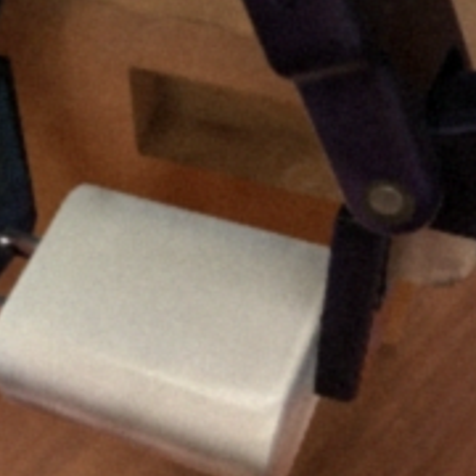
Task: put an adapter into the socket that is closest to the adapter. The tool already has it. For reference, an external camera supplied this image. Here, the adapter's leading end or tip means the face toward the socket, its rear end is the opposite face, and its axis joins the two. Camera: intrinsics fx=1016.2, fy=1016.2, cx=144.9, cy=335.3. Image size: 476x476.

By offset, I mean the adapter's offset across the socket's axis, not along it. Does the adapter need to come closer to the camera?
No.
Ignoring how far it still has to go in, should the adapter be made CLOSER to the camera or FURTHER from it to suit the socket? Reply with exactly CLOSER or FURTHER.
FURTHER
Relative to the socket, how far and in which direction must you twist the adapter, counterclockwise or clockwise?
Twist it 6.1° clockwise.
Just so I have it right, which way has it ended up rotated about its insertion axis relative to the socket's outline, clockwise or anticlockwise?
Anticlockwise
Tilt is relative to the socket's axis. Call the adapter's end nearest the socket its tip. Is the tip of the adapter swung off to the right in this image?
Yes.
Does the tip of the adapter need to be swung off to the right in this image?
No.
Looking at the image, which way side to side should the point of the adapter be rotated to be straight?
Left
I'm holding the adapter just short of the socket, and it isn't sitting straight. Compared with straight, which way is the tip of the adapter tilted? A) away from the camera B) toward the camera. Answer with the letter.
B
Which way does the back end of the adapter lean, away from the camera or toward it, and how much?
Away from the camera, 1.5 degrees.
